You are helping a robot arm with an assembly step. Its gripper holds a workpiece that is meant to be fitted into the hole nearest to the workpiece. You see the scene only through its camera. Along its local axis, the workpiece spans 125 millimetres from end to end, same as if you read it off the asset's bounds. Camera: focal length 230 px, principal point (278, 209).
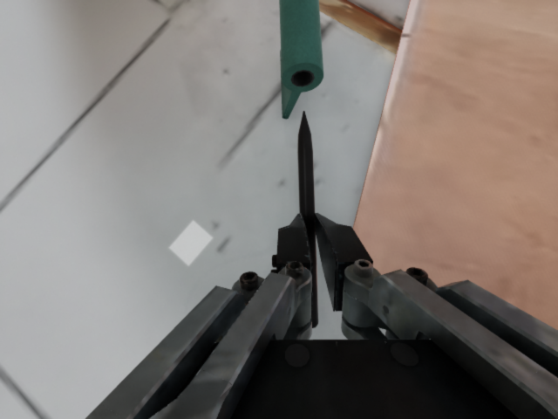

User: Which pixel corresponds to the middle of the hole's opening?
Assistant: (302, 78)
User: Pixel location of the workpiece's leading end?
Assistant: (303, 111)
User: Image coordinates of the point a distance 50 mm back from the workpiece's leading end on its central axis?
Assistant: (306, 196)
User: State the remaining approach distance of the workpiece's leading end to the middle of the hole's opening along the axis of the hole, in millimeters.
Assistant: 22.6 mm
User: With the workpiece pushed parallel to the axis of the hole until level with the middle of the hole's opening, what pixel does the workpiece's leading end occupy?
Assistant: (302, 76)
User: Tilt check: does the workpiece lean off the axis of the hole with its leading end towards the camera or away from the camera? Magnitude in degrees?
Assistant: Towards, 9°
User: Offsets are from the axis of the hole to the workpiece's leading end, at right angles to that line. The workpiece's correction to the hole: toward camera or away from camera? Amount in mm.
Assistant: Away from camera, 1.7 mm.
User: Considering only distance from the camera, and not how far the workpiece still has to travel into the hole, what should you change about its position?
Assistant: Move it farther from the camera
